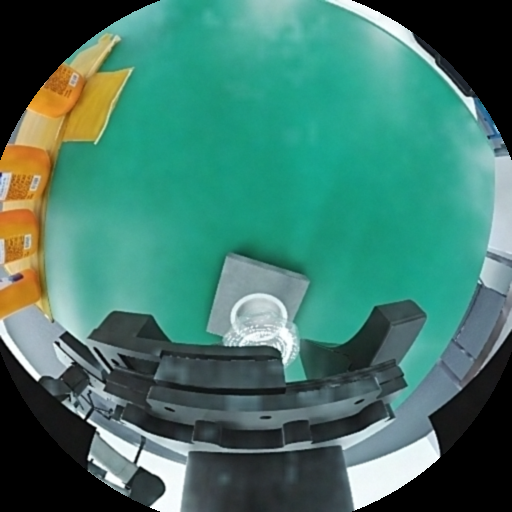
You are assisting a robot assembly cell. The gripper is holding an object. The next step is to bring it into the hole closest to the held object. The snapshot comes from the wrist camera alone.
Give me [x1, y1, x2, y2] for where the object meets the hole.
[200, 270, 300, 370]
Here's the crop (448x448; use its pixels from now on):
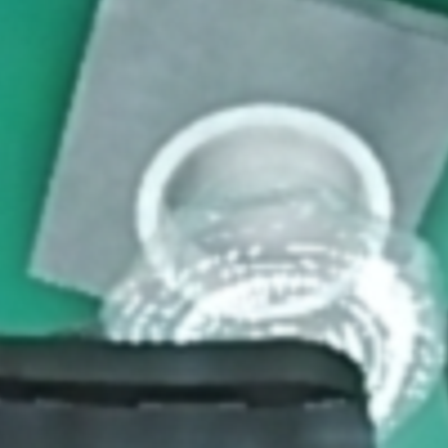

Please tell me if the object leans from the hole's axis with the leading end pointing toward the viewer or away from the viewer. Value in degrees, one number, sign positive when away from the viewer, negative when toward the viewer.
0

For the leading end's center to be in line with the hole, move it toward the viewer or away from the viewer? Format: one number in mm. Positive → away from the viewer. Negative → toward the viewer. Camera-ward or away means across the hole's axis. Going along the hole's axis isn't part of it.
-2.2

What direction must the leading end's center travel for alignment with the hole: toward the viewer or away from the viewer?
Toward

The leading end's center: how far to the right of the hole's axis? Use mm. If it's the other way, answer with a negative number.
1.2

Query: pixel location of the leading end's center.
(271, 242)

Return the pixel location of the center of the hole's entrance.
(264, 220)

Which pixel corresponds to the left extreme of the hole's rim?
(157, 226)

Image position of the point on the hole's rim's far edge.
(270, 304)

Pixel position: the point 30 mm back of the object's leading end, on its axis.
(277, 325)

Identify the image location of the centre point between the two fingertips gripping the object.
(272, 332)

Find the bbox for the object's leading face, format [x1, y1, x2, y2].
[177, 161, 364, 315]

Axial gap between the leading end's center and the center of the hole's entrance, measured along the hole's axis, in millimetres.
6.4 mm

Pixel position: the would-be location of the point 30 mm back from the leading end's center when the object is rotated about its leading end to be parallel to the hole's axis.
(277, 325)

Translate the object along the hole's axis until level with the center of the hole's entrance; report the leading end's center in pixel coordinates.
(270, 228)
